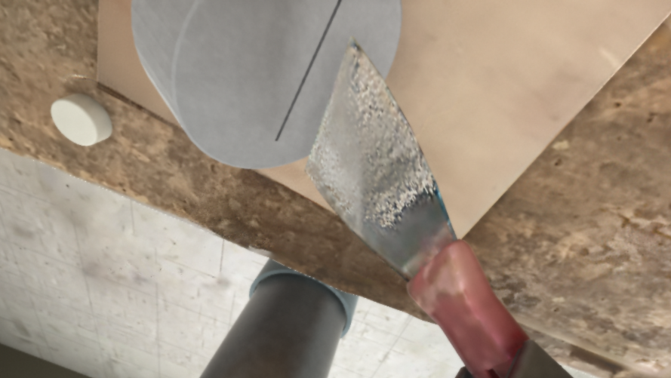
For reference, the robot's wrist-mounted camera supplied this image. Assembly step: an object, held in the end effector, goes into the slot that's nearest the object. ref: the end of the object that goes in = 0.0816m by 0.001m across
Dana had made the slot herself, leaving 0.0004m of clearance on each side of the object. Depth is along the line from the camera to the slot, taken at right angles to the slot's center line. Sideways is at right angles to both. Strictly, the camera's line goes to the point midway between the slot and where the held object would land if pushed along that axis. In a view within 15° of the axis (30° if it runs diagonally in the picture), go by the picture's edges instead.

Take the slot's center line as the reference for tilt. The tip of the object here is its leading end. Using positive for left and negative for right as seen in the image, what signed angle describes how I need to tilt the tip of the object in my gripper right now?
5°
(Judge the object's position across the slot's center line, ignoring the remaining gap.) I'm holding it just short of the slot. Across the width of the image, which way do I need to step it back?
To the right.
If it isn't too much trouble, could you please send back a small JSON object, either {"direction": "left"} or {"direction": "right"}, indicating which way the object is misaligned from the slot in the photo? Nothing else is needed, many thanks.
{"direction": "left"}
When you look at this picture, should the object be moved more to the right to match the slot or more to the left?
right
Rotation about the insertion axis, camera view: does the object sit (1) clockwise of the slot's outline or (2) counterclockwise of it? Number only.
2
